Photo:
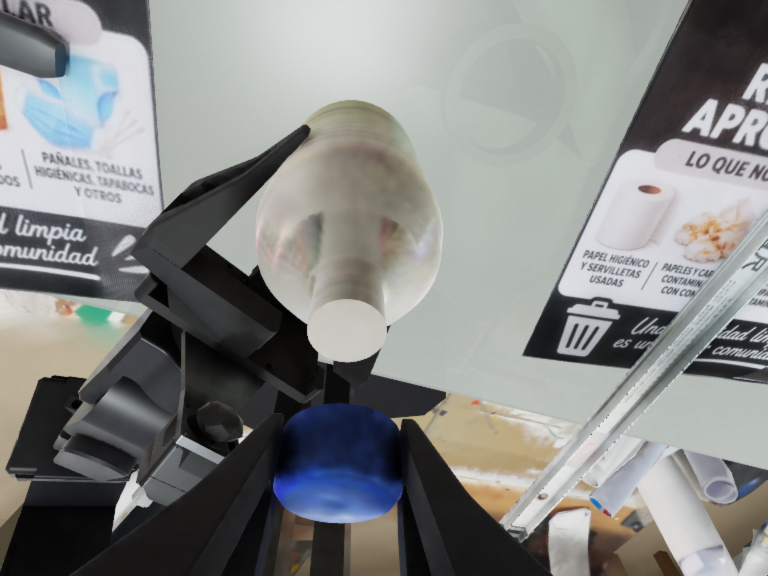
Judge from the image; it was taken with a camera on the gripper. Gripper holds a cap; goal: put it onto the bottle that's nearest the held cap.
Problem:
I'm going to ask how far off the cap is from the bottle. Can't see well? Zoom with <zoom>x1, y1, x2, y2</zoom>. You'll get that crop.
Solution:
<zoom>210, 210, 570, 570</zoom>
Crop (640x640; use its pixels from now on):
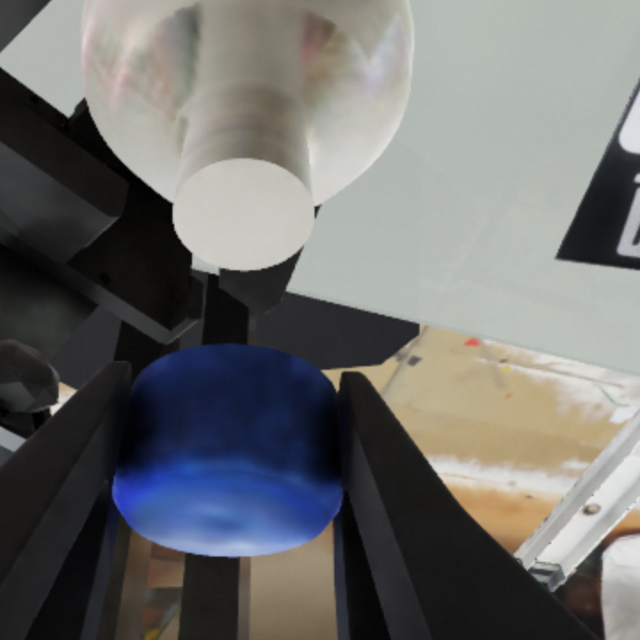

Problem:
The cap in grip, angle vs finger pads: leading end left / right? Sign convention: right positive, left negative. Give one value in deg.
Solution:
-0.3

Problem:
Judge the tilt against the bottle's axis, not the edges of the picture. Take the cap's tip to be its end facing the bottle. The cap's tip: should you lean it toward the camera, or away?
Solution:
away

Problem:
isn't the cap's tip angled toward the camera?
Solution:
yes

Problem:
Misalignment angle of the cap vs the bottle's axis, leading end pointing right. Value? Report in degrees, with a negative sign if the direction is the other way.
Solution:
+1.6

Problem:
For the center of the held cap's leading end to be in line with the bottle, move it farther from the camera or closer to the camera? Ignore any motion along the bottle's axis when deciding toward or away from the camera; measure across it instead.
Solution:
closer

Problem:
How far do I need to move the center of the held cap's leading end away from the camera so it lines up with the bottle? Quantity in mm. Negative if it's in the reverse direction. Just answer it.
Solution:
-5.8

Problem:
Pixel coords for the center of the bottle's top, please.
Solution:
(244, 217)

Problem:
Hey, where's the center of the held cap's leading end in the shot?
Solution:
(235, 402)

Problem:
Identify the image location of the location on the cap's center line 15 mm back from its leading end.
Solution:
(227, 515)

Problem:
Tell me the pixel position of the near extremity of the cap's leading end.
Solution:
(237, 342)

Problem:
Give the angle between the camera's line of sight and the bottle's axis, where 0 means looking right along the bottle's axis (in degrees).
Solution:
38.1°

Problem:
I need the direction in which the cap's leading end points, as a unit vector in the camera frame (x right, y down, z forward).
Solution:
[-0.01, -0.65, 0.76]

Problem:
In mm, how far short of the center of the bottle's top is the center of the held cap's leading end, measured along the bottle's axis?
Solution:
33.6 mm

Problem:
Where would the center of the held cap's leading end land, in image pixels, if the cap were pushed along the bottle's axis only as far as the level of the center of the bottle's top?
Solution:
(241, 243)

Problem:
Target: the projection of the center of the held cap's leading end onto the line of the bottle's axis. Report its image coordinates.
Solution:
(238, 373)
